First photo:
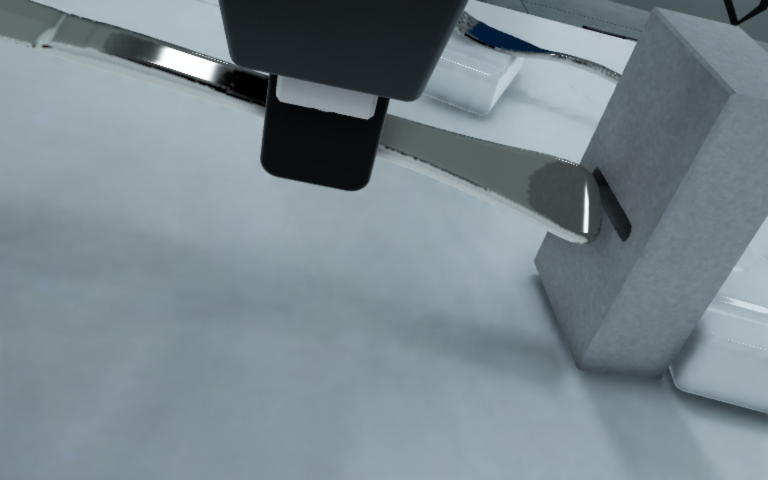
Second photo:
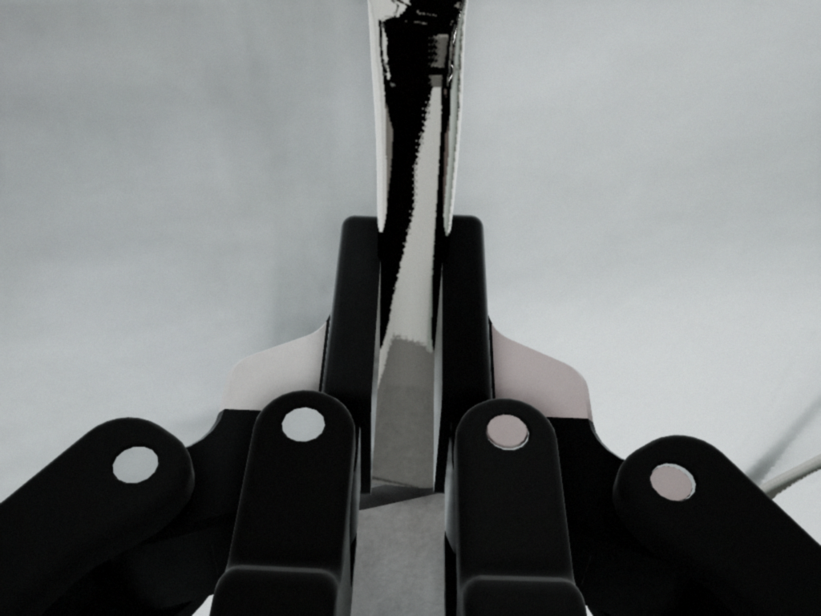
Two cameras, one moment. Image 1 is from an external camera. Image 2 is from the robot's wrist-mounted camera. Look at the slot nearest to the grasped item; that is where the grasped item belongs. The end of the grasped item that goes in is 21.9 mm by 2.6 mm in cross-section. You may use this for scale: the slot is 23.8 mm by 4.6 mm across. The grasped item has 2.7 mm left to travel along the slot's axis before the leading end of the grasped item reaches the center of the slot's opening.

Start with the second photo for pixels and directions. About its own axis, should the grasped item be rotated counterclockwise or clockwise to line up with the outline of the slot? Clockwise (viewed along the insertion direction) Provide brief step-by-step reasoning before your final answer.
Across its leading end, its midline runs from (351, 477) to (435, 487)
Matched to the slot, that would run from (351, 488) to (434, 475)
So it's rolled about 17° clockwise
Final answer: counterclockwise

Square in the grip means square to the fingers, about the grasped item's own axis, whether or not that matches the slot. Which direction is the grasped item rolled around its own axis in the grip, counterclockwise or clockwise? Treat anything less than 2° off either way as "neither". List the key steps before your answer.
Across its leading end, its midline runs from (351, 477) to (435, 487)
Square in the fingers, that would run from (350, 480) to (435, 483)
So it's rolled about 5° clockwise
Final answer: clockwise

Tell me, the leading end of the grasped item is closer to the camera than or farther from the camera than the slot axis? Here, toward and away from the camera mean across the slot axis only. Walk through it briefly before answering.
The second photo: leading end at (393, 482), slot at (405, 490)
The first photo: leading end at (599, 210), slot at (609, 203)
Let g be the gap along the axis, d the offset away from the second photo's camera, and s the offset to the right in the second photo
s ≈ -2.0 mm
In the second photo it looks 2.2 mm out along the axis: 0.5 g + 0.87 d + 0.01 s = 2.2
In the first photo it looks 1.7 mm out along the axis: 0.88 g + 0.22 d + 0.43 s = 1.7
Solving: g = 2.7 mm, d = 1.0 mm
Final answer: farther

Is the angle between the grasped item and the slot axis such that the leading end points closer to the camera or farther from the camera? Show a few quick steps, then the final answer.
Leading end at (393, 482)
50 mm back along its center line: (397, 341)
If it were straight, that would be at (353, 330)
The difference has a component of 19.4 px closer to the camera
At about 4.78 px/mm, that's 19.4 / 4.78 = 4.1 mm
Its rear end leans asin(4.1 / 50) = 5° that way, so its leading end points farther from the camera
Final answer: farther
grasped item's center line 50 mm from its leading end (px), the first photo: (375, 138)
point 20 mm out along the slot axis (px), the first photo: (523, 188)
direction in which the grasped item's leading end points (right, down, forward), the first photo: [0.94, 0.28, 0.18]
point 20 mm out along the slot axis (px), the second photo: (392, 438)
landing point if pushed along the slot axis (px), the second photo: (394, 488)
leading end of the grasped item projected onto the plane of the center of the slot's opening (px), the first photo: (611, 212)

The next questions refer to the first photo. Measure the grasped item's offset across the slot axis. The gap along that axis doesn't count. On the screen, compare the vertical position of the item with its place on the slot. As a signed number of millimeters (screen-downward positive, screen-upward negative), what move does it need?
-1.9 mm
